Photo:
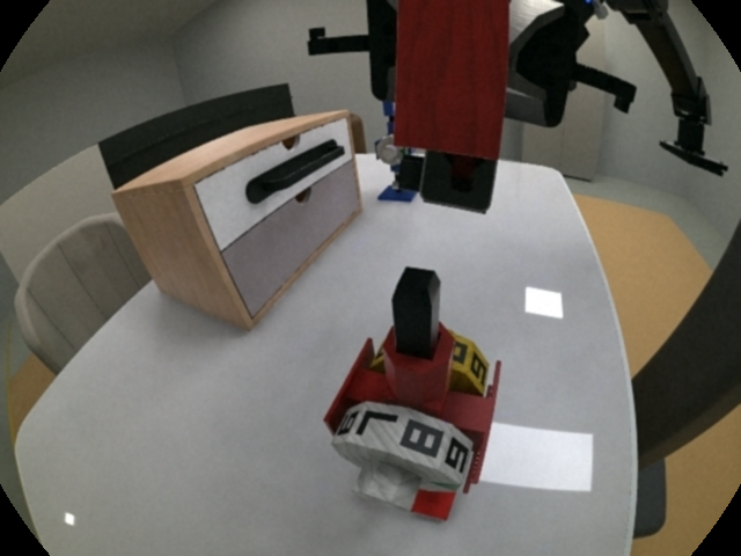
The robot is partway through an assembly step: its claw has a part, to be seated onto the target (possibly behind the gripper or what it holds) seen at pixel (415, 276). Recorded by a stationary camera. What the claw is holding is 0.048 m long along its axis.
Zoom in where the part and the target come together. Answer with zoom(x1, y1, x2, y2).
zoom(200, 0, 640, 440)
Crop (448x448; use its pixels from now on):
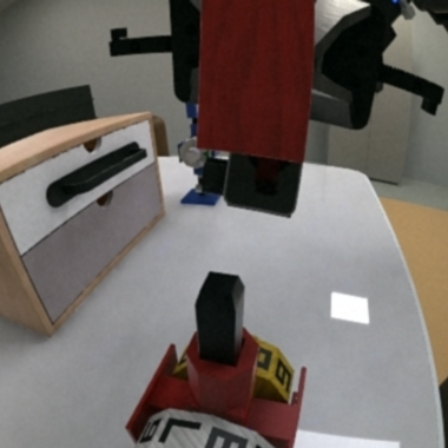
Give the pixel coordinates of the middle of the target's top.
x=219, y=281
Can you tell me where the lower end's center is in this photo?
x=257, y=146
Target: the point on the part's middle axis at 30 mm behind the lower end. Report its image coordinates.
x=264, y=25
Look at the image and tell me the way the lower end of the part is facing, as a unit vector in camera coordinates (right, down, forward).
[-0.02, 0.84, 0.54]
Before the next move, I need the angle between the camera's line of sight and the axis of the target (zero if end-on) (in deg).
52°
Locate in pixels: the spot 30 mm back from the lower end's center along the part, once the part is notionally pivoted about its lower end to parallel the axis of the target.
x=249, y=21
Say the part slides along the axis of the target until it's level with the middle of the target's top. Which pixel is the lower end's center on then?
x=255, y=269
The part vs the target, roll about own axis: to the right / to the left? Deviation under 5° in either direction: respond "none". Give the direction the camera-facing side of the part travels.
right
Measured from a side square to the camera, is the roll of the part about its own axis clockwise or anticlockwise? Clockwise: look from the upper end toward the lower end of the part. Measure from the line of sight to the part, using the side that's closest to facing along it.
clockwise
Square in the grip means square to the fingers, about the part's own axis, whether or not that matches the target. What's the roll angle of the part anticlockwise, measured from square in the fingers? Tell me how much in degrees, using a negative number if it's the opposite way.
0
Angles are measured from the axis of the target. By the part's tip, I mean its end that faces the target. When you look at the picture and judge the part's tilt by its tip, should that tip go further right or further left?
The tip should go further right.
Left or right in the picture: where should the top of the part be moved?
Left
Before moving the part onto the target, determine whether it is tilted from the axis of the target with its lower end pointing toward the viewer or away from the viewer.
toward
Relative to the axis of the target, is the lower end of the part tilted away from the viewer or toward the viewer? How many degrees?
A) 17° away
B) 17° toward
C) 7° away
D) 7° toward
D
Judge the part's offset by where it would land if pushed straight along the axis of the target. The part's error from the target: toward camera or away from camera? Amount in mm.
Away from camera, 6.0 mm.
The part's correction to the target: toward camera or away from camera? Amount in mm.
Toward camera, 6.0 mm.
